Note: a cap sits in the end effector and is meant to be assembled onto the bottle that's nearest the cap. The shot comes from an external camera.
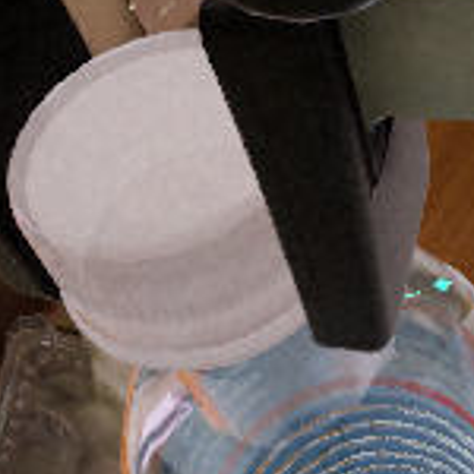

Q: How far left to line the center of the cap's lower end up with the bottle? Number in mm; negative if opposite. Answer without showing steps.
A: -3
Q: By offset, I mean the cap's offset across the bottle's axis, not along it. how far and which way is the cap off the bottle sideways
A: 3 mm left
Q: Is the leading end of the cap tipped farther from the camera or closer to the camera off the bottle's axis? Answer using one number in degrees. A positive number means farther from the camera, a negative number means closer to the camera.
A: -2.9
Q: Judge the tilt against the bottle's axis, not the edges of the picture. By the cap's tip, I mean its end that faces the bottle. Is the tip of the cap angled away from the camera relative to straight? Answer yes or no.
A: no
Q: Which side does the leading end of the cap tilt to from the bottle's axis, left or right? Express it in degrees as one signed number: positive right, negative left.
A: -2.6
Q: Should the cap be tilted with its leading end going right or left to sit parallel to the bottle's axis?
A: right
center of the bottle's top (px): (251, 269)
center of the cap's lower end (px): (201, 239)
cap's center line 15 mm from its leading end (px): (149, 126)
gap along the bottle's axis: 7 mm
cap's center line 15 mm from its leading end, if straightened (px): (145, 136)
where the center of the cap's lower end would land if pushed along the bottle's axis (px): (221, 277)
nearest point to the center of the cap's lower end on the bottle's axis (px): (233, 229)
